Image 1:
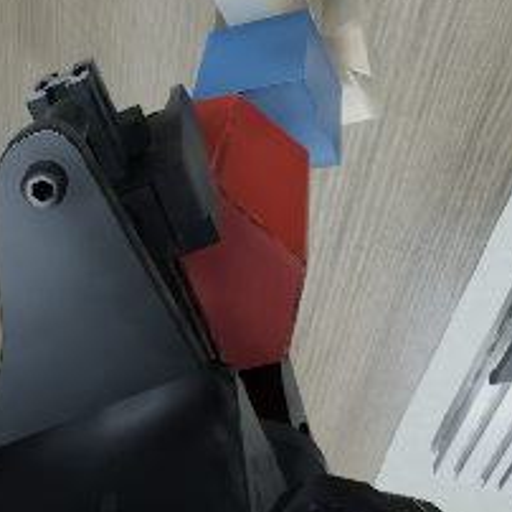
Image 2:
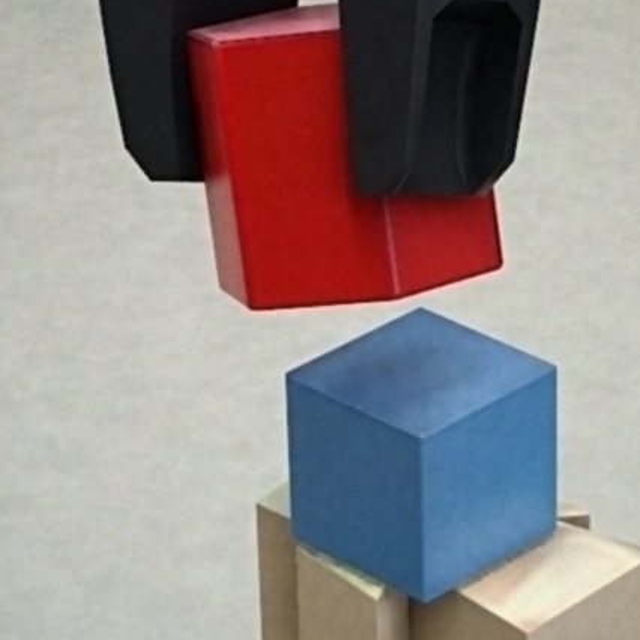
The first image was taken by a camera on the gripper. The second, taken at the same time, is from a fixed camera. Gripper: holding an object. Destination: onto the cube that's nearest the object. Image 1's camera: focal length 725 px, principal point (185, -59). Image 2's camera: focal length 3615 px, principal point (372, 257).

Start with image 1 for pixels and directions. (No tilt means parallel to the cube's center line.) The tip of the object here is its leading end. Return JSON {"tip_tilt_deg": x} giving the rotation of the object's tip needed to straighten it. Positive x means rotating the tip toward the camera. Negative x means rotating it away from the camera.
{"tip_tilt_deg": 18}

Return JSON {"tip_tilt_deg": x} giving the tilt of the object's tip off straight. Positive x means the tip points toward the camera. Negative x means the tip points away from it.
{"tip_tilt_deg": -18}

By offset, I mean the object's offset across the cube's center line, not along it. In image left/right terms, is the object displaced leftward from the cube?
Yes

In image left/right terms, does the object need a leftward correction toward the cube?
No

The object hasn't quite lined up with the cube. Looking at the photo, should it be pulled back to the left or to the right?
It should be pulled back to the right.
